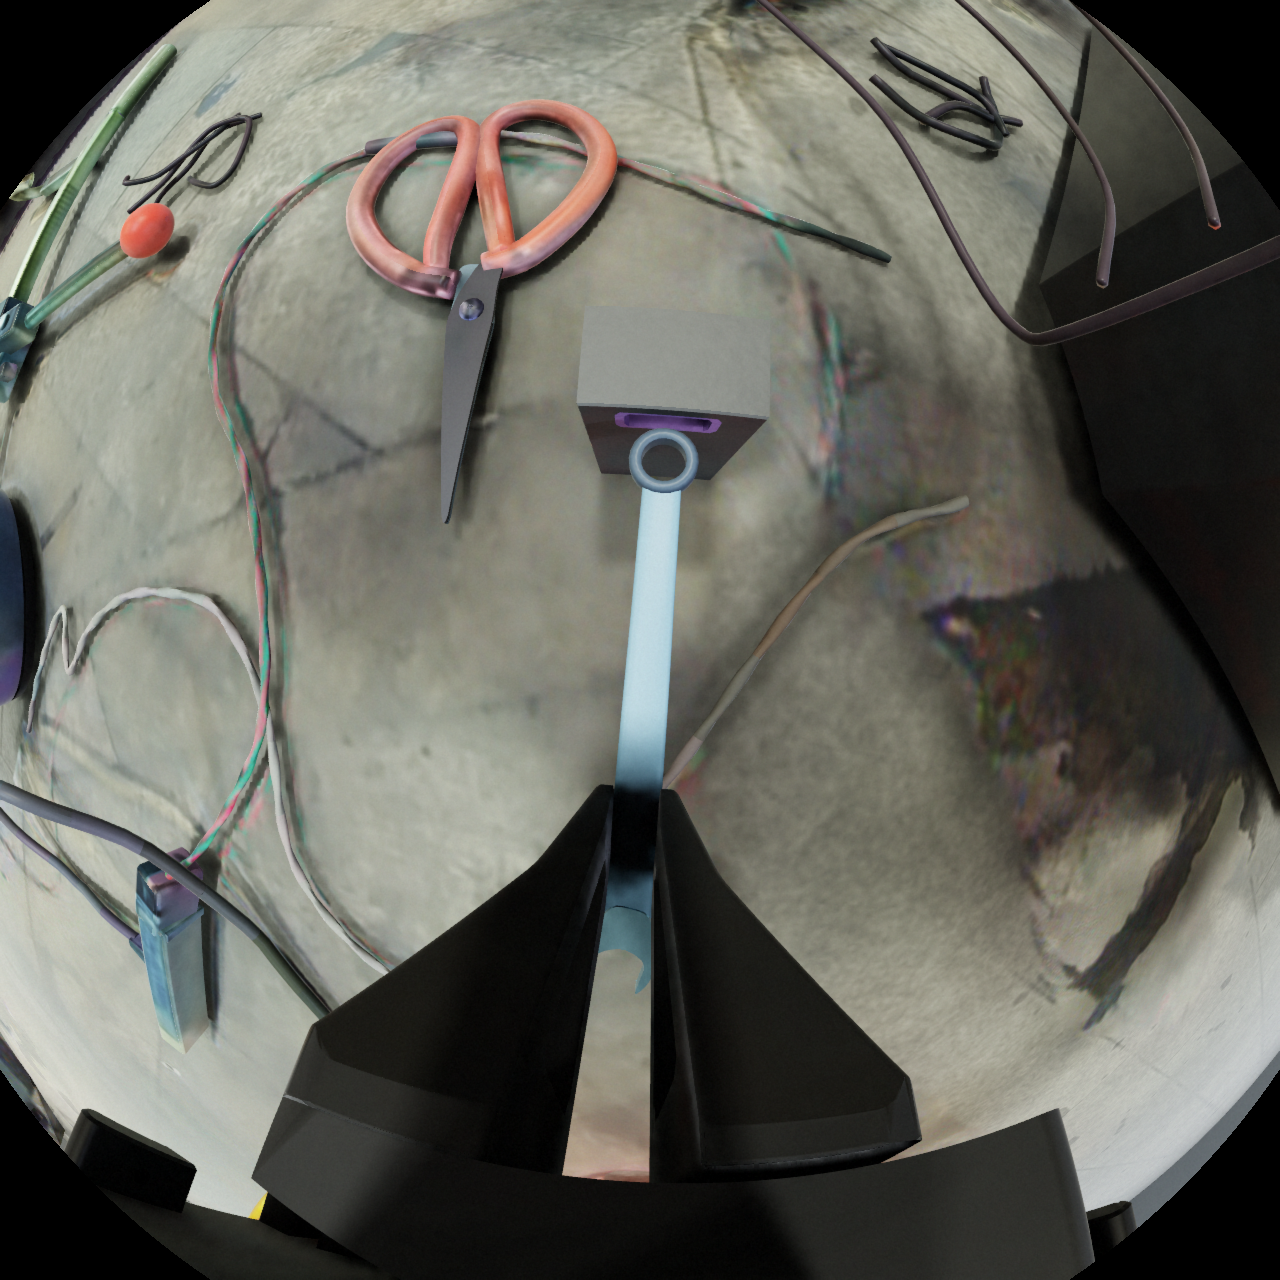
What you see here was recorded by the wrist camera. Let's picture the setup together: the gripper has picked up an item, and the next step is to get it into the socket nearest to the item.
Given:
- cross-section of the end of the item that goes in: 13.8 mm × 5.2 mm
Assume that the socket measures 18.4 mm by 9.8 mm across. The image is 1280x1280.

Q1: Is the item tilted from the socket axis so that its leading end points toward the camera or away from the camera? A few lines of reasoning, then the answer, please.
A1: If it were straight, the item would be seen about 75° from end-on
It's seen about 69° from end-on
Its back end leans 75 - 69 = 6° toward the camera, so its leading end points away from the camera
Final answer: Away

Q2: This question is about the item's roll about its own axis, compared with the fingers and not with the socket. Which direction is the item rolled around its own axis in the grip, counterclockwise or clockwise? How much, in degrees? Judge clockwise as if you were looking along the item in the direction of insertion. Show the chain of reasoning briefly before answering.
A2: Across its leading end, its midline runs from (645, 429) to (686, 432)
Square in the fingers, that would run from (645, 429) to (686, 432)
So it's rolled about 0°
Final answer: 0°

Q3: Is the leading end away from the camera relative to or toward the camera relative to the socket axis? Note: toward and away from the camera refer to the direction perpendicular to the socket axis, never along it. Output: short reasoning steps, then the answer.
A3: Leading end at (666, 430), socket at (667, 422)
Gap along the axis ≈ 3.2 mm
Pushed straight in, it lands at (666, 415)
Its miss has a component of 7.0 px toward the camera
Scale that way ≈ 1.28 px/mm
Offset = 7.0 / 1.28 = 5.5 mm
Final answer: Toward

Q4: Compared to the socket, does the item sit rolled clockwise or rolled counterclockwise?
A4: Counterclockwise
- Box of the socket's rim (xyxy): [623, 414, 713, 431]
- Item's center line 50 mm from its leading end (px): (646, 678)
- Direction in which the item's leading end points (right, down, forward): [0.08, -1.00, -0.04]
